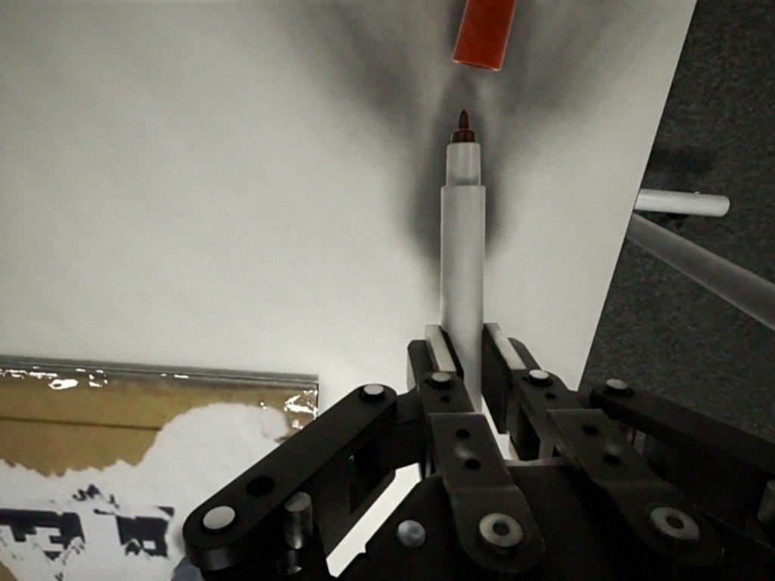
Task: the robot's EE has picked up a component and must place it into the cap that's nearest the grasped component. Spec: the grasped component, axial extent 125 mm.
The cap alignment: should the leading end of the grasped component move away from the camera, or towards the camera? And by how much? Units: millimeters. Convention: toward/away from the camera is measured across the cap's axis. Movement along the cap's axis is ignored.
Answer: Unclear from this view: somewhere between 8.0 mm towards and 12.0 mm away. I'd look again from closer, or from another side.

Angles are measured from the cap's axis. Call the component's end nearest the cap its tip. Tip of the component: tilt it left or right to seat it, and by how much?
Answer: Right by 14°

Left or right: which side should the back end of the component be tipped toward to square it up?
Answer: Left

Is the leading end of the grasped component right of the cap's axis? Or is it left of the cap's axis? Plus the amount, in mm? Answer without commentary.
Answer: Left, 0.5 mm

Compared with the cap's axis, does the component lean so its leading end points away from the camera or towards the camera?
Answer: Away
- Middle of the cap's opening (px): (475, 65)
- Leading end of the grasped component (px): (463, 108)
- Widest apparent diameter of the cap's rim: 36 px
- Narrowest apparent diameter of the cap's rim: 3 px
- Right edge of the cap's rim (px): (493, 69)
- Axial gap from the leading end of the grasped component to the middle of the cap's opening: 13.5 mm
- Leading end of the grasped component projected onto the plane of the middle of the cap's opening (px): (474, 64)
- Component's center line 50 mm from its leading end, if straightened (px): (430, 246)
